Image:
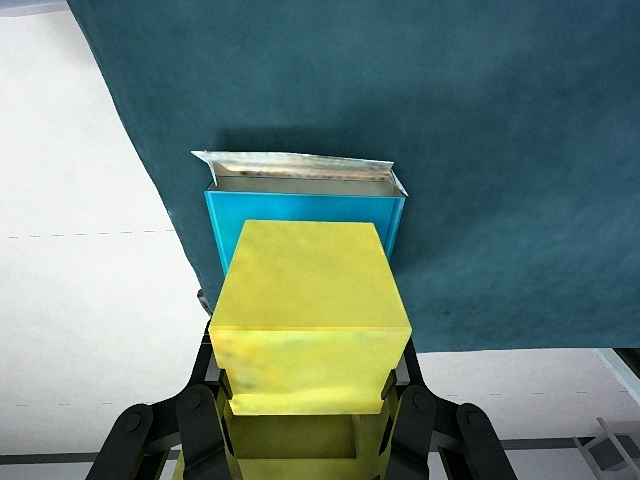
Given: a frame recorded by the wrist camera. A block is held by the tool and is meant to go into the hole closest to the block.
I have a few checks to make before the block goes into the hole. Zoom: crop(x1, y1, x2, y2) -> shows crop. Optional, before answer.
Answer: crop(160, 180, 460, 480)
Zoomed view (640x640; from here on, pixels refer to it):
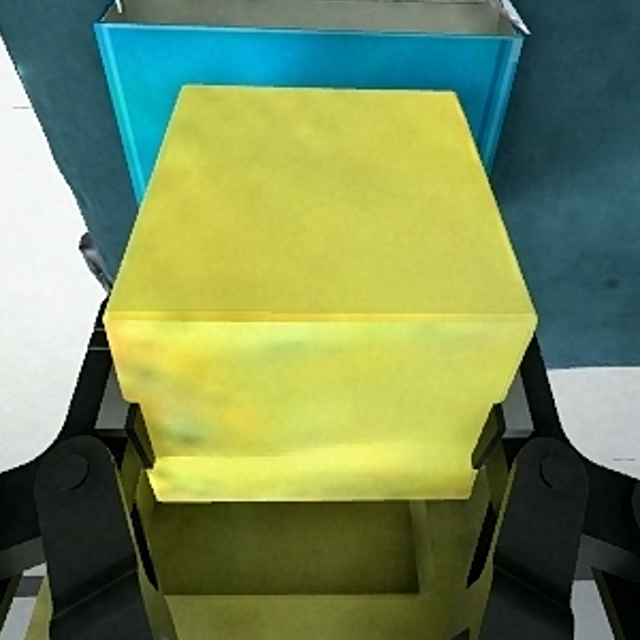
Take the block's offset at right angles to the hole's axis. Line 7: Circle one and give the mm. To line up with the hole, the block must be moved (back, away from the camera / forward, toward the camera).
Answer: Forward, toward the camera, 12.3 mm
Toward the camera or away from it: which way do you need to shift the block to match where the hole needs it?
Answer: Toward
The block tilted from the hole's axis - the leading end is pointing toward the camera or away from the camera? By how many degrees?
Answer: Toward, 1°
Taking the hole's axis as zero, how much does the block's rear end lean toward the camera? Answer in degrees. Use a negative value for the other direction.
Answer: -1
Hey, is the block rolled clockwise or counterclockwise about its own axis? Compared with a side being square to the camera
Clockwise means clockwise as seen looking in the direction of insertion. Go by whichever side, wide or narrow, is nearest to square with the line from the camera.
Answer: Counterclockwise
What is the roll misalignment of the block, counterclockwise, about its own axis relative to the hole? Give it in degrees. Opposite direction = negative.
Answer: 1
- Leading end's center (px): (315, 364)
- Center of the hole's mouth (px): (284, 431)
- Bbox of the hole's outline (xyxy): [107, 315, 436, 596]
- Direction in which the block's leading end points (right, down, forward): [-0.05, 0.81, 0.59]
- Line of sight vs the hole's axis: 25°
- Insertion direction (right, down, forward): [-0.04, 0.79, 0.61]
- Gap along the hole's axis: 11.9 mm
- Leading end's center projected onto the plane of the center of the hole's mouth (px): (314, 387)
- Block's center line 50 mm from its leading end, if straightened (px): (319, 244)
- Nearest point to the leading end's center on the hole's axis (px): (283, 409)
